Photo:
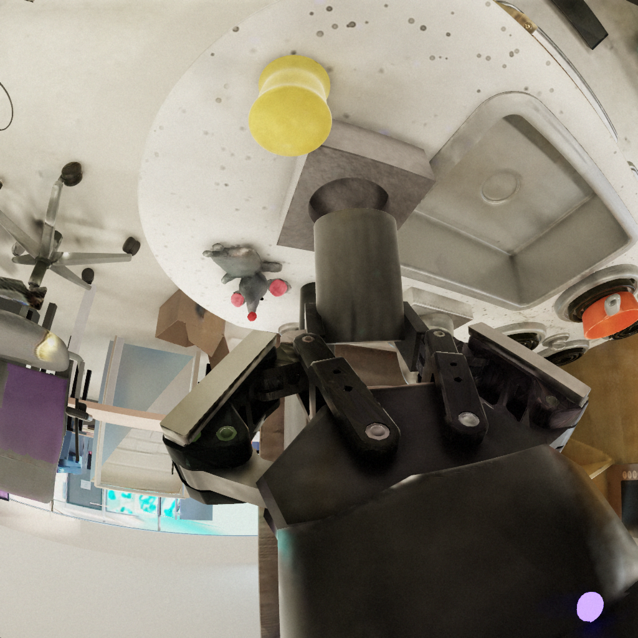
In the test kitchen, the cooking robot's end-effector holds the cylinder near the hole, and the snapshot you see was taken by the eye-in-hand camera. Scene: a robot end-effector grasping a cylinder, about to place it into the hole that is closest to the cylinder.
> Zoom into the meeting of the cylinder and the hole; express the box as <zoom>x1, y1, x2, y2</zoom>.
<zoom>200, 140, 440, 380</zoom>
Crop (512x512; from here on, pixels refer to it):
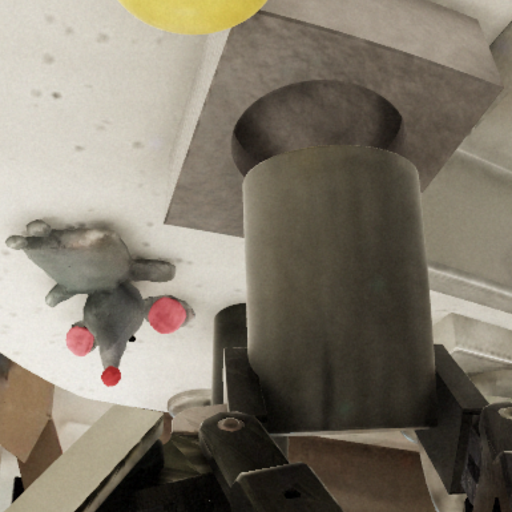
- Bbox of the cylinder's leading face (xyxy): [242, 143, 418, 210]

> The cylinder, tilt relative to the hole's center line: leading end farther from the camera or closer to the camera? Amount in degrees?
19.8° closer
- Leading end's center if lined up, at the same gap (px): (323, 181)
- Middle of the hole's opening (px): (320, 147)
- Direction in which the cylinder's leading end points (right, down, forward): [-0.04, -0.99, 0.10]
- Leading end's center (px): (330, 180)
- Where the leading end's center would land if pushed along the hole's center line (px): (327, 146)
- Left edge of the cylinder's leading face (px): (243, 187)
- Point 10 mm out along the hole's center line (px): (322, 175)
